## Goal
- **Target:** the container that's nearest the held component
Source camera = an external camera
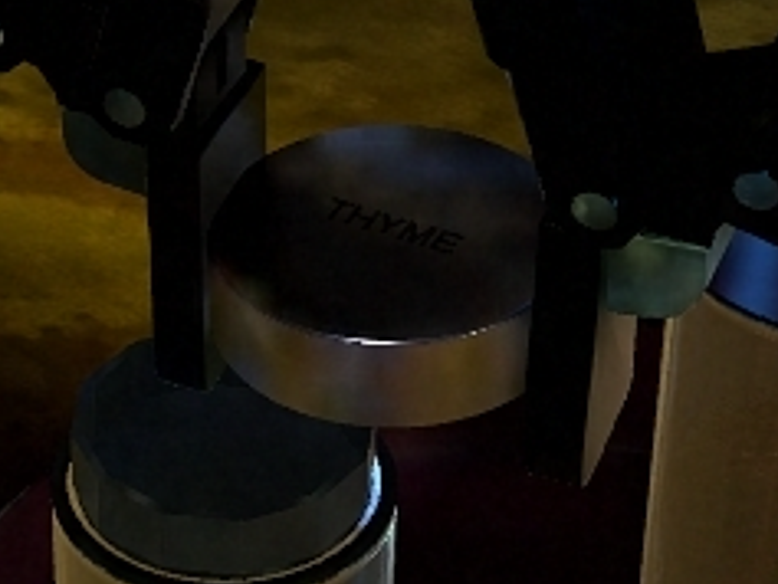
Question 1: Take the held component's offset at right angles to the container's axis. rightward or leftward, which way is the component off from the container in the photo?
rightward

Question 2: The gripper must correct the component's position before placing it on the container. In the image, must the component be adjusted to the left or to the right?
To the left

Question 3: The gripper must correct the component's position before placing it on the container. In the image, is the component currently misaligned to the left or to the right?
To the right
